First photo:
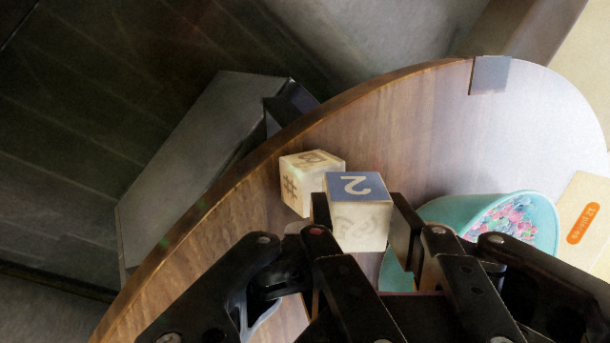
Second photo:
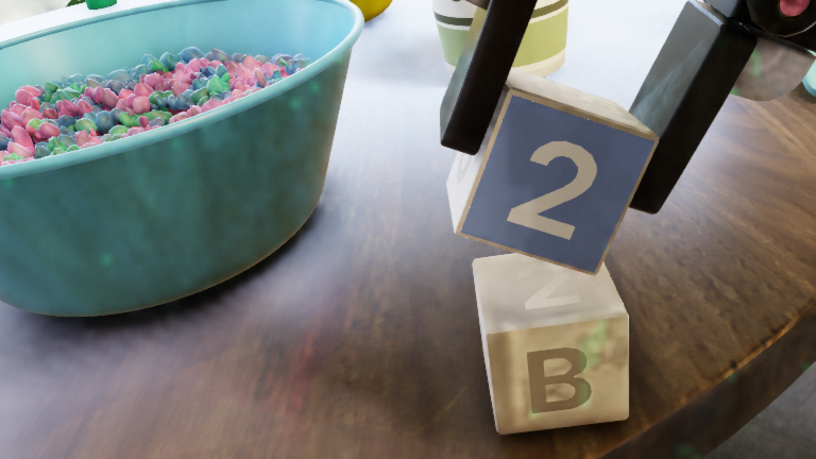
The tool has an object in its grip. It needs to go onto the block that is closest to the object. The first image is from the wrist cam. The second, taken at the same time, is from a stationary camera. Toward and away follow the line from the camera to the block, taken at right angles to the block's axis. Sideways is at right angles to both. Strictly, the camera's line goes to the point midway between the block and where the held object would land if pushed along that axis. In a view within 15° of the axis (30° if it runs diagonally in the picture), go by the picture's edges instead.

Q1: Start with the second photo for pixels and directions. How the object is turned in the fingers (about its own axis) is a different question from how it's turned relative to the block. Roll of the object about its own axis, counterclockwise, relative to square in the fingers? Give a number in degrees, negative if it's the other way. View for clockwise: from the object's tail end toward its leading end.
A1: 0
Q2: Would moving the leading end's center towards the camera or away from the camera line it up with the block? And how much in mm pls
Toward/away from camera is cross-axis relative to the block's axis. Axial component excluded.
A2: away, 1.9 mm
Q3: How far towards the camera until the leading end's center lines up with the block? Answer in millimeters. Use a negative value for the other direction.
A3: -1.9
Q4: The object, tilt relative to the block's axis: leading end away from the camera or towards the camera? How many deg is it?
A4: towards, 11 degrees
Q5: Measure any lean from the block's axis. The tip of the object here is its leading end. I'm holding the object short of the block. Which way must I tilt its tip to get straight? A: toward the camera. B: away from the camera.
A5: B
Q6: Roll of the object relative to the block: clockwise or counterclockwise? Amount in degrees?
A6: clockwise, 1 degree
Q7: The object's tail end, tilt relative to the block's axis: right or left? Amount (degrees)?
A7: right, 25 degrees
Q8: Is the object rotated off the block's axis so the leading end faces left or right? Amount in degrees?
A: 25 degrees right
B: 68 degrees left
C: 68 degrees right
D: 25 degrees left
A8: D
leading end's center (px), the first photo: (348, 195)
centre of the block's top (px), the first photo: (324, 189)
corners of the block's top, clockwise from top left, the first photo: (301, 170), (346, 160), (345, 206), (303, 219)
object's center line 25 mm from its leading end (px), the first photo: (356, 222)
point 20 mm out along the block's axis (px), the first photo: (345, 202)
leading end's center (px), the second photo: (515, 228)
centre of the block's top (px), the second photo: (544, 283)
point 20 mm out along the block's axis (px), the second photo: (538, 204)
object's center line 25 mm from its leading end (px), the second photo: (560, 116)
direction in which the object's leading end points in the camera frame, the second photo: [-0.31, 0.88, 0.35]
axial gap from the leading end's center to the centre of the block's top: 15.6 mm
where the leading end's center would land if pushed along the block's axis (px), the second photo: (520, 290)
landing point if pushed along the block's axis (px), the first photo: (332, 185)
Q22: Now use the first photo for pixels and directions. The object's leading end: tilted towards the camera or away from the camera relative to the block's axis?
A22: away
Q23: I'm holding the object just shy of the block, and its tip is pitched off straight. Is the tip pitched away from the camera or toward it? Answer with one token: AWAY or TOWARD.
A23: AWAY
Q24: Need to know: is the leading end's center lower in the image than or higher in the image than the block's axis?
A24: higher
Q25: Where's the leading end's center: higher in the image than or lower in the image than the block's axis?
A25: higher
